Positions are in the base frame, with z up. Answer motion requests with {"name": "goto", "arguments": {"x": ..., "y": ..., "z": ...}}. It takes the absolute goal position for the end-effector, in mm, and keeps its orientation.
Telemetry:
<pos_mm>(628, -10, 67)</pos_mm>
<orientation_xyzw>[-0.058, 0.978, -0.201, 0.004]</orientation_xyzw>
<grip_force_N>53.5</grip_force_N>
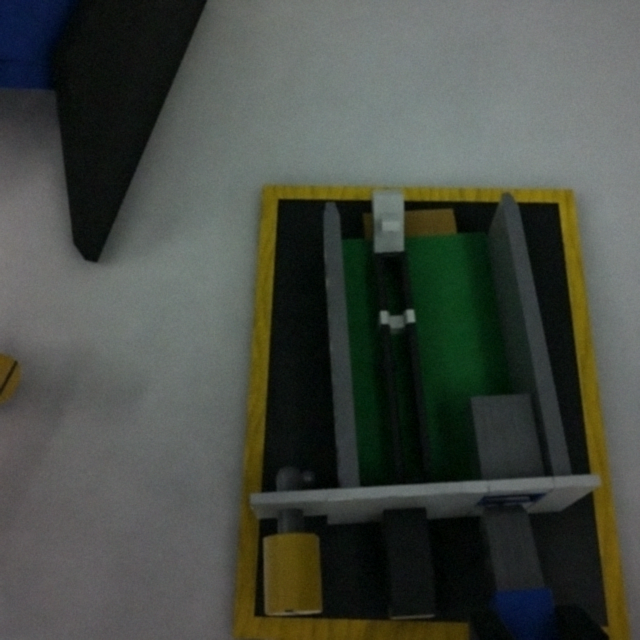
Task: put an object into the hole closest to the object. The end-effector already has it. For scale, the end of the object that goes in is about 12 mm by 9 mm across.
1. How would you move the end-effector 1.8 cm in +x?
{"name": "goto", "arguments": {"x": 646, "y": -10, "z": 67}}

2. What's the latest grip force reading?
53.5 N
